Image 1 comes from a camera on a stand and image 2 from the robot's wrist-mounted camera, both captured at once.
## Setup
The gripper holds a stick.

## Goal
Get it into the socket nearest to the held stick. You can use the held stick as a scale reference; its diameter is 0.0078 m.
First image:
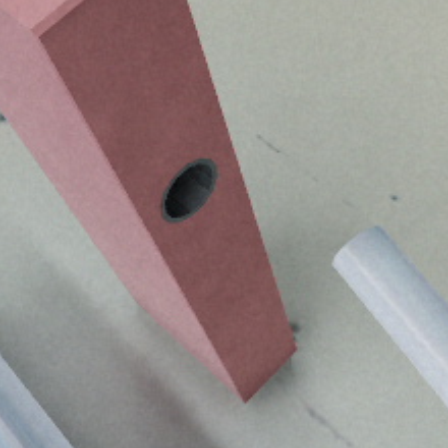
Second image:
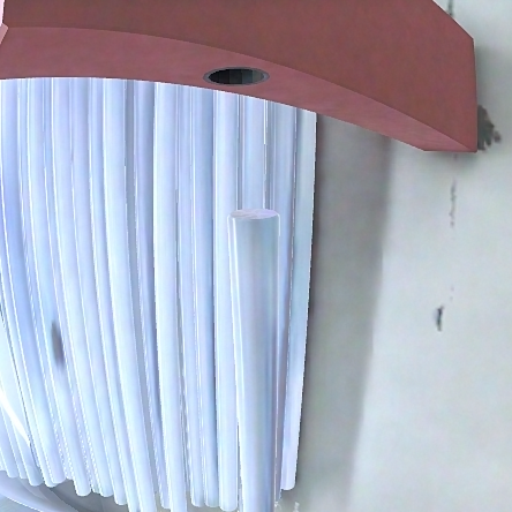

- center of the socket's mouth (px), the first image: (189, 191)
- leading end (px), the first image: (355, 244)
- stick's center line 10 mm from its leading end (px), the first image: (406, 306)
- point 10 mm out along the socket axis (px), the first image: (238, 230)
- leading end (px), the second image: (253, 213)
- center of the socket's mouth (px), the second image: (236, 77)
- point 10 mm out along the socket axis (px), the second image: (237, 130)
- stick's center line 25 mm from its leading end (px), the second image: (256, 352)
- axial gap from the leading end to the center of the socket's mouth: 25 mm
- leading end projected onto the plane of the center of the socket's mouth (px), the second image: (251, 62)
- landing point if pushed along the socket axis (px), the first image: (220, 145)
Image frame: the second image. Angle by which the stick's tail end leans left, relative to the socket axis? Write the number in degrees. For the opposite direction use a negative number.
-1
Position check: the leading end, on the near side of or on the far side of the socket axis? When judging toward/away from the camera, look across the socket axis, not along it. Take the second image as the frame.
near side
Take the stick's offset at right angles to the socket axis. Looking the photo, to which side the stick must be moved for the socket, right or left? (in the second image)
Left
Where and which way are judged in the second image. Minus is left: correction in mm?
-2 mm
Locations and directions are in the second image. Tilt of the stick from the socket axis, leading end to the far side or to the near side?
near side
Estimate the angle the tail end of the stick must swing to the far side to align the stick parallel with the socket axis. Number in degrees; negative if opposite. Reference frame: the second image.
-15
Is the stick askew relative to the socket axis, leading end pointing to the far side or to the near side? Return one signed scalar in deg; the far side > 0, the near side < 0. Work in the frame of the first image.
-6
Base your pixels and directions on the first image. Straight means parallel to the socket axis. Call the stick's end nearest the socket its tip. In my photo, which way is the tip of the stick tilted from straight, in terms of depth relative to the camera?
Toward the camera
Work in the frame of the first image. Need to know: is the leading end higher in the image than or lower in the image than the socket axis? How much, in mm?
8 mm higher
